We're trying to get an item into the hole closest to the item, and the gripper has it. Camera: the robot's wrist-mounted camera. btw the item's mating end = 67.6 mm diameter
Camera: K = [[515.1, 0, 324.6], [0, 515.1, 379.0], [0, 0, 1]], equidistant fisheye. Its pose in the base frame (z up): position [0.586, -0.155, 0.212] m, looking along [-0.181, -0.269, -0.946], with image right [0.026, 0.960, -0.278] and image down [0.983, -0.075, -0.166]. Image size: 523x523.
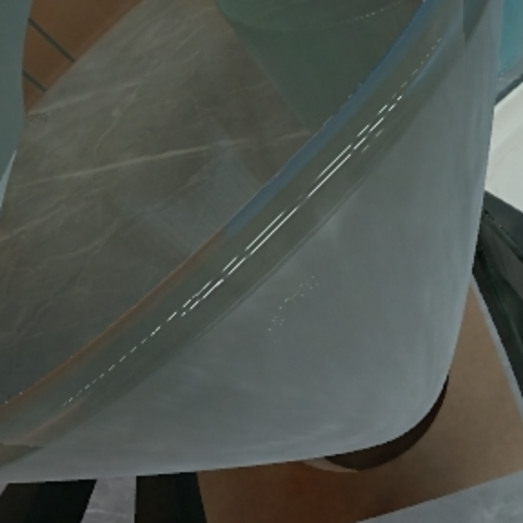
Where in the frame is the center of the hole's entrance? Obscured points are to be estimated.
(345, 367)
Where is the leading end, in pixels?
(356, 355)
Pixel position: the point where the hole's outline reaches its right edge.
(449, 361)
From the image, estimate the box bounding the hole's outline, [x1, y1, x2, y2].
[250, 270, 448, 471]
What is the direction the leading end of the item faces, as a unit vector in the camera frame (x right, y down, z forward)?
[0.27, 0.19, 0.94]
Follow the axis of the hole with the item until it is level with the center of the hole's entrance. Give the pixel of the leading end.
(360, 359)
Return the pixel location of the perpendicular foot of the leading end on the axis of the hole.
(340, 363)
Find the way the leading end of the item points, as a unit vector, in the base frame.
[0.02, -0.01, -1.00]
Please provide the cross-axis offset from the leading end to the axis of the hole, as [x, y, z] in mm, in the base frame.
[2.3, -5.4, 0.0]
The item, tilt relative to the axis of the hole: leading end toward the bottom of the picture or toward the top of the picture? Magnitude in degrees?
down, 1°
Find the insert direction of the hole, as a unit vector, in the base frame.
[0.00, 0.00, -1.00]
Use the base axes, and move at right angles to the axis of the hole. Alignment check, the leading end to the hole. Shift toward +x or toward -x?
+x
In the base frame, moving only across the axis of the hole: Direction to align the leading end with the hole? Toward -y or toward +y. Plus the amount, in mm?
-y, 5.4 mm
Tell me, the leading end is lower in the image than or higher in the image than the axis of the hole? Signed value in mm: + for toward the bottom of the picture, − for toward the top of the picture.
-2.5
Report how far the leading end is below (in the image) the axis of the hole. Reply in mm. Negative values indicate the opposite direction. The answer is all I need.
-2.5
